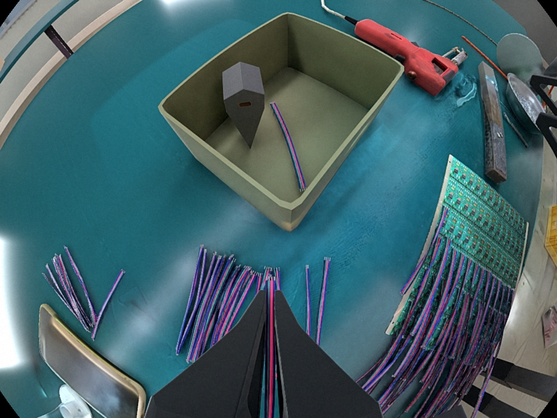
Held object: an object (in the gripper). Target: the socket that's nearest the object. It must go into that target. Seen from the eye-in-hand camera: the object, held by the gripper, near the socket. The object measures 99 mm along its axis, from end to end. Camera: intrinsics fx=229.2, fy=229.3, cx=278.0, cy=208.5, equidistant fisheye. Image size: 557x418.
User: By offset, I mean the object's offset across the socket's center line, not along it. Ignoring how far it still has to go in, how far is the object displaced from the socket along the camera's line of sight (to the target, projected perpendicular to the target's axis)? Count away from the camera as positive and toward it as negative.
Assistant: -2.8 mm

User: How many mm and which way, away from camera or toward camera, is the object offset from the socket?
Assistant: 2.8 mm toward the camera.

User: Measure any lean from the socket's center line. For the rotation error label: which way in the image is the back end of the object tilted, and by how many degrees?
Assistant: Left, 11°

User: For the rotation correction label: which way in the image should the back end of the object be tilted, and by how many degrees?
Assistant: Right, 11°

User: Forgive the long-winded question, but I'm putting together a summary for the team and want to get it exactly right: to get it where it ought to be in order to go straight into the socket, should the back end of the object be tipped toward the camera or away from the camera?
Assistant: Away

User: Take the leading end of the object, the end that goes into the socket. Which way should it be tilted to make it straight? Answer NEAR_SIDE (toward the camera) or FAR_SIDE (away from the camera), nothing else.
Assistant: NEAR_SIDE
